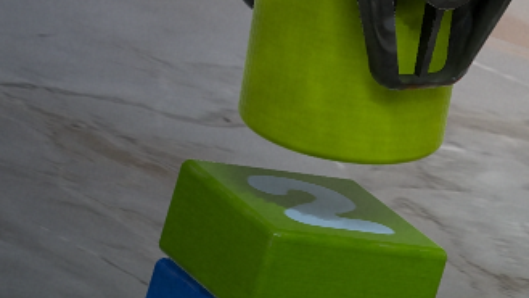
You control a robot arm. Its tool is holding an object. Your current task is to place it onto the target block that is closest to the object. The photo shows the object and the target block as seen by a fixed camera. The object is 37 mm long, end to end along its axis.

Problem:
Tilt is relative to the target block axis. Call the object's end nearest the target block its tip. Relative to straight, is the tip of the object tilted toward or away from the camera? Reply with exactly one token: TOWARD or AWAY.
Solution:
AWAY
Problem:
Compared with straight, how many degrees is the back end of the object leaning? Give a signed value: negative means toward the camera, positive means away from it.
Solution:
-5°
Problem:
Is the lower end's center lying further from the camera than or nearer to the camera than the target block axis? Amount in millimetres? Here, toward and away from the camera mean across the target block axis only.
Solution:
0 mm
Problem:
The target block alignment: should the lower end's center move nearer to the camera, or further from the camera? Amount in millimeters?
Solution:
0 mm
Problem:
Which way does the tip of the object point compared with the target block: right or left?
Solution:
Right
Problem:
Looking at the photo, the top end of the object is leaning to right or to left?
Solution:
left
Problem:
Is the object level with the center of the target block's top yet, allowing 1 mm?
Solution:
no
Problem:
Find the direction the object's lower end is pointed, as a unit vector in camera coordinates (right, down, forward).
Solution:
[-0.17, 0.94, 0.30]
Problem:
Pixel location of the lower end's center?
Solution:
[339, 129]
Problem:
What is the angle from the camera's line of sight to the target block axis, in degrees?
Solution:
75
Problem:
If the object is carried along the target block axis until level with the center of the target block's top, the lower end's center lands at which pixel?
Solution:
[317, 203]
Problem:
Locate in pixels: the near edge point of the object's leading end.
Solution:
[330, 163]
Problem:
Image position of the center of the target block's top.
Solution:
[315, 203]
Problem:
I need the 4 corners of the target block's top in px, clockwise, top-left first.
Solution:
[179, 155], [354, 177], [453, 251], [274, 231]
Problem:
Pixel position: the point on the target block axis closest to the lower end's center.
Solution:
[337, 129]
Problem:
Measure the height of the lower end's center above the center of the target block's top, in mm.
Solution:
11
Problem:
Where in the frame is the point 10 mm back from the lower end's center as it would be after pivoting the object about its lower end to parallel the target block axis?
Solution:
[360, 61]
